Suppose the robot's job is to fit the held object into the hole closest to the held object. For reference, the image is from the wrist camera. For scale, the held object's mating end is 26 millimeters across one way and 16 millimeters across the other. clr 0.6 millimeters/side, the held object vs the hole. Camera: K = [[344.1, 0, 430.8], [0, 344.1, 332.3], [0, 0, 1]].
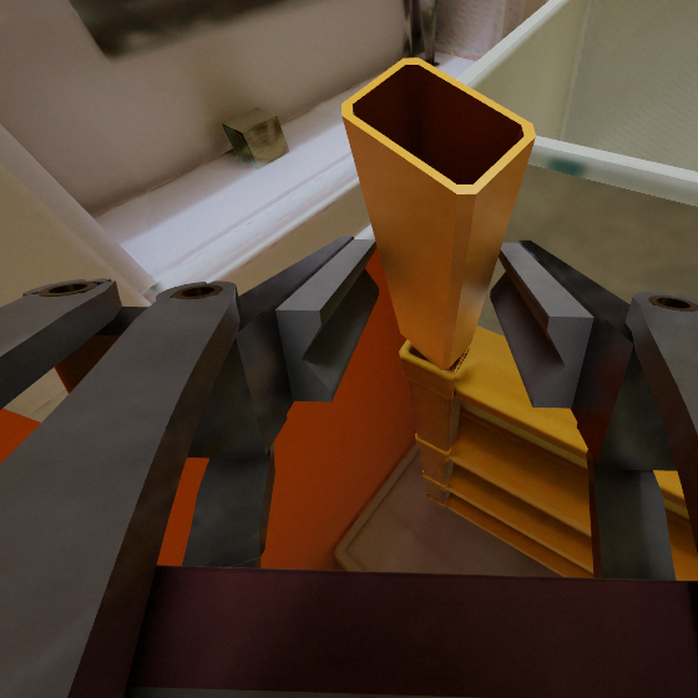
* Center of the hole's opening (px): x=434, y=350
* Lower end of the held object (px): x=435, y=347
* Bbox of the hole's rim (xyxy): [406, 330, 461, 371]
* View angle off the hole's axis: 32 degrees
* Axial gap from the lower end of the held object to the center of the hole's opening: 4.0 mm
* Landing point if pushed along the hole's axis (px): x=435, y=351
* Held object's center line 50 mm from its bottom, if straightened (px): x=434, y=288
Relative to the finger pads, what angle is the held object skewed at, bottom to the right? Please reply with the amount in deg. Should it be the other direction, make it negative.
+1
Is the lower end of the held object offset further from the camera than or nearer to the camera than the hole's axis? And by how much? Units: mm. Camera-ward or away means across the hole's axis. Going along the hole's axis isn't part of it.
Nearer, 0.4 mm
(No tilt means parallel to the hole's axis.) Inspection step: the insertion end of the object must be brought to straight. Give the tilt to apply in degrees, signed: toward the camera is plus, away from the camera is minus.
14°
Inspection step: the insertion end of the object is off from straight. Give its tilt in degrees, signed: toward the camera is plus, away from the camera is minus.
-14°
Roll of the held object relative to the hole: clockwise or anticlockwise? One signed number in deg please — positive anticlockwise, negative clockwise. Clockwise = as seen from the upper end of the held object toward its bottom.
-13
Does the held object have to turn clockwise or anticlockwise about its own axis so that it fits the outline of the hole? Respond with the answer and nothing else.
Anticlockwise
